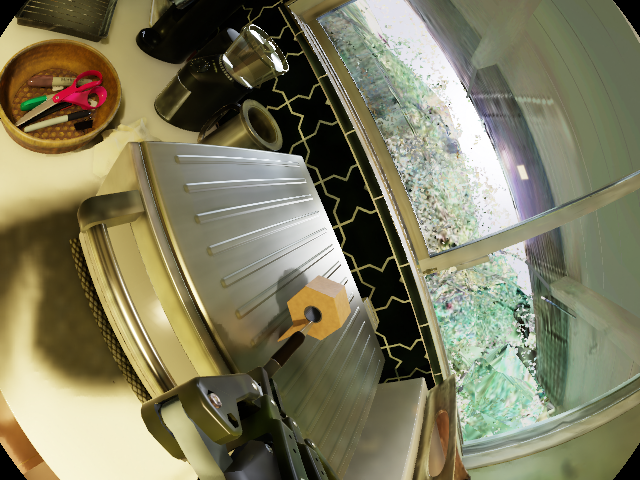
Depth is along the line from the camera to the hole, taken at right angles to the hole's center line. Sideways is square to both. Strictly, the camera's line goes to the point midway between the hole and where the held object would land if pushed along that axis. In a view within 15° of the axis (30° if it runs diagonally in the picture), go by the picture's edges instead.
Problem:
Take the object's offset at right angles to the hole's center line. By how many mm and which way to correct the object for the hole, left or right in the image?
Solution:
3.7 mm left
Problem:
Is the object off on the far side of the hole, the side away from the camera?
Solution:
Yes
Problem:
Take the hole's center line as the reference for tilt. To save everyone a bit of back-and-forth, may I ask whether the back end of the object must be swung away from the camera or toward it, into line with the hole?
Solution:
Toward
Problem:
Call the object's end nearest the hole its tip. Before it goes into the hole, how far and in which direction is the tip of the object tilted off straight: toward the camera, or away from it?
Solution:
20° toward the camera
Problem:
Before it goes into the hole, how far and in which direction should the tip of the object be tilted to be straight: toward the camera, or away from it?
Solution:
20° away from the camera
